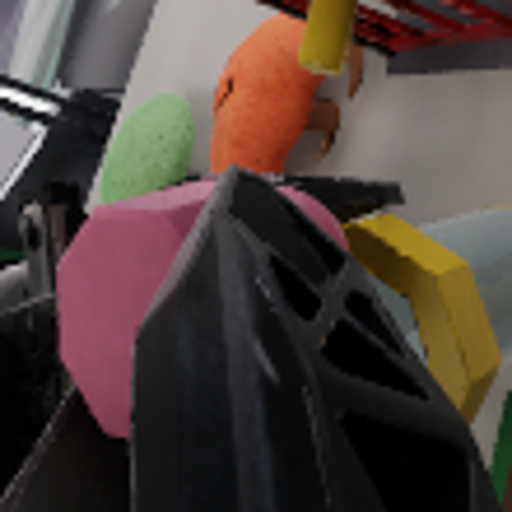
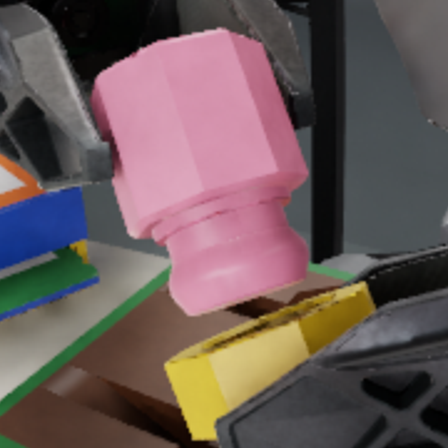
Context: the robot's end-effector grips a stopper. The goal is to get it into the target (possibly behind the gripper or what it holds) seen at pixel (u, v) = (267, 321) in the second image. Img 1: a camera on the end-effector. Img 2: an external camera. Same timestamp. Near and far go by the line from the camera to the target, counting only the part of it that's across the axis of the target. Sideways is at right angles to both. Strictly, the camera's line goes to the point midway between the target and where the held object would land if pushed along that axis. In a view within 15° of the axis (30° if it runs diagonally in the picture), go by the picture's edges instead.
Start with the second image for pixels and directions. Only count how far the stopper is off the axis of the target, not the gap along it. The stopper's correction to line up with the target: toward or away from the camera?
Away
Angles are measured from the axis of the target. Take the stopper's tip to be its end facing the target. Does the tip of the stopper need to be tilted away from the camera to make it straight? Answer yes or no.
yes
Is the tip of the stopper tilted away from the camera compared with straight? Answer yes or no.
no
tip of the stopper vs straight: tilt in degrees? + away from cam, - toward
-4°
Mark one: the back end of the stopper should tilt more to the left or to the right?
left
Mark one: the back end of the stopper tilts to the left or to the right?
right
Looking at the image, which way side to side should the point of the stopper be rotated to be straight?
Right
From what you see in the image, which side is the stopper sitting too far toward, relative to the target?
The left
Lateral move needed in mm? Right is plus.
1.5 mm
